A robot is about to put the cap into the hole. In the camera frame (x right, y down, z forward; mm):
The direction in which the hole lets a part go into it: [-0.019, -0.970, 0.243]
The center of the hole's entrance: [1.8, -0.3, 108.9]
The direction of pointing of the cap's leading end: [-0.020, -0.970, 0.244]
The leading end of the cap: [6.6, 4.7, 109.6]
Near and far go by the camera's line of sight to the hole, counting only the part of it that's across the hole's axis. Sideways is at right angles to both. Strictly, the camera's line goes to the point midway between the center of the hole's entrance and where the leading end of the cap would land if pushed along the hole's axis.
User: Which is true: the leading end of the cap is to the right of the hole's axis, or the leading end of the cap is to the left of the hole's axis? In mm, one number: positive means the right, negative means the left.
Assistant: +4.7
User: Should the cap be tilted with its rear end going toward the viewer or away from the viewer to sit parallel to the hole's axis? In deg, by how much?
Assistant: 0 deg
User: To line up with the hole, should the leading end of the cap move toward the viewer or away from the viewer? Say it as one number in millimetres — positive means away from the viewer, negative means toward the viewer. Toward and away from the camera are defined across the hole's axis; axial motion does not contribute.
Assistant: -2.1
